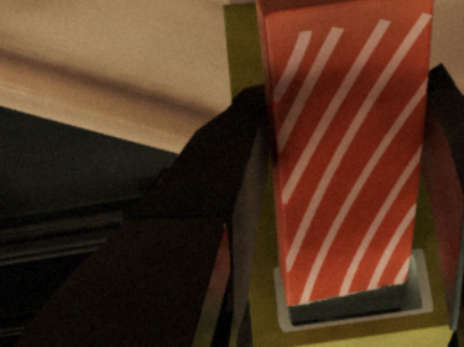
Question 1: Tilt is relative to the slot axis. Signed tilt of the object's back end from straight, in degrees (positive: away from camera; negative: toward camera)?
+13°
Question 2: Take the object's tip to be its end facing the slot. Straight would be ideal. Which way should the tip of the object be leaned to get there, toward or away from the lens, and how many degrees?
Away from the lens, 13°
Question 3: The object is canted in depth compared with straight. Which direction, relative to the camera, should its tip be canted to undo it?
Away from the camera
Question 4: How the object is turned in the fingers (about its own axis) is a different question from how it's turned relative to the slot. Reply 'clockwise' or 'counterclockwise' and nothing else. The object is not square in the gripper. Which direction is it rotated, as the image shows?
counterclockwise
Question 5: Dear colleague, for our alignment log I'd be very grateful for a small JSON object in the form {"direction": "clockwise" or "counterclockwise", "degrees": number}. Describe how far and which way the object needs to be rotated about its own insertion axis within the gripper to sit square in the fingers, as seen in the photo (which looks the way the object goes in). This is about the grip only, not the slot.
{"direction": "clockwise", "degrees": 12}
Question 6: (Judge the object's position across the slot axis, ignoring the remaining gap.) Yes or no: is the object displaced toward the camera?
No
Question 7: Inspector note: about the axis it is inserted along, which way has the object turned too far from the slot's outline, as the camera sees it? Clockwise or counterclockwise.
counterclockwise
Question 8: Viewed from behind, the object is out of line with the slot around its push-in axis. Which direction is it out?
Counterclockwise
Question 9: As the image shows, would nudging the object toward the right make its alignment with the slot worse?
No
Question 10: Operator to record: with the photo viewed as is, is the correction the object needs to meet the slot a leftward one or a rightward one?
Rightward
